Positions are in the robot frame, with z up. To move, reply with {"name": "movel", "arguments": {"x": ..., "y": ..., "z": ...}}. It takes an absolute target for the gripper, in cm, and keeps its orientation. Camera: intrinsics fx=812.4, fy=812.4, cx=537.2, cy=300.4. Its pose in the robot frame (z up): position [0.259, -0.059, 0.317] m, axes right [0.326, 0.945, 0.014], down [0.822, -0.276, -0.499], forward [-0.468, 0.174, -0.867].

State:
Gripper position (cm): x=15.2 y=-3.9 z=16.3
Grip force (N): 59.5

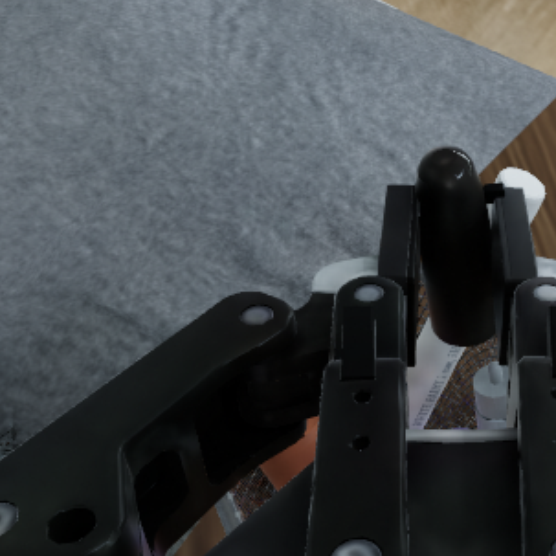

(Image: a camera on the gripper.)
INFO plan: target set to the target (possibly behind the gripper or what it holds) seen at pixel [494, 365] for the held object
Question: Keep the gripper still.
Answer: {"name": "movel", "arguments": {"x": 15.2, "y": -3.9, "z": 16.3}}
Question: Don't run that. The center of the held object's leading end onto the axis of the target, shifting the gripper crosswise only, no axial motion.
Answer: {"name": "movel", "arguments": {"x": 15.2, "y": -3.3, "z": 16.3}}
